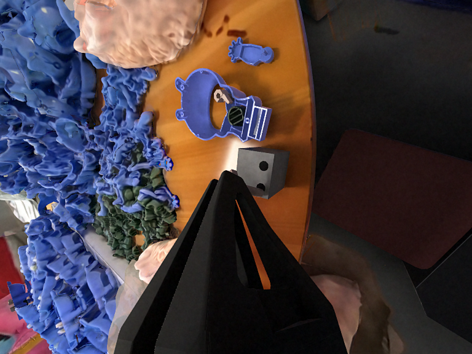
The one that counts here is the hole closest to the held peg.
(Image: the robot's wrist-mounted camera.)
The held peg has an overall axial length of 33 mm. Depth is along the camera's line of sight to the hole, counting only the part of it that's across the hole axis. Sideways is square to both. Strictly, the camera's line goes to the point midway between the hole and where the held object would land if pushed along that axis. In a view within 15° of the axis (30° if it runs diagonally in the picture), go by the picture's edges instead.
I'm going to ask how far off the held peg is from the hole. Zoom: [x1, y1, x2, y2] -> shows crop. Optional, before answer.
[200, 140, 300, 240]
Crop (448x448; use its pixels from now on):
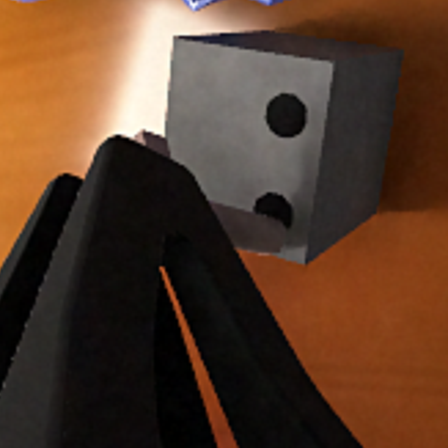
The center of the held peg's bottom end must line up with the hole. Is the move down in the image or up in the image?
Up
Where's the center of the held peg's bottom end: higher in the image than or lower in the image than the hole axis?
Lower
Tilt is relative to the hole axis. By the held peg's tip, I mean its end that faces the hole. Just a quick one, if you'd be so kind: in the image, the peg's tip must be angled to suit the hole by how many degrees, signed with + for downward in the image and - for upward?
-26°
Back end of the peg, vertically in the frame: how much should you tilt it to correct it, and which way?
26°, down
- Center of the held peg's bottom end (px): (271, 236)
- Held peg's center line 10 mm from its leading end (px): (232, 227)
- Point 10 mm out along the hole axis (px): (246, 228)
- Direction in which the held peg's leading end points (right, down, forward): [0.70, 0.21, 0.68]
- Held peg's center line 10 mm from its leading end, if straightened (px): (244, 253)
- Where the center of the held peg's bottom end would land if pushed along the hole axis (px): (279, 232)
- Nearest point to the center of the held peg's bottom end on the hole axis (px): (265, 218)
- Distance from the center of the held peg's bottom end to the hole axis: 3.3 mm
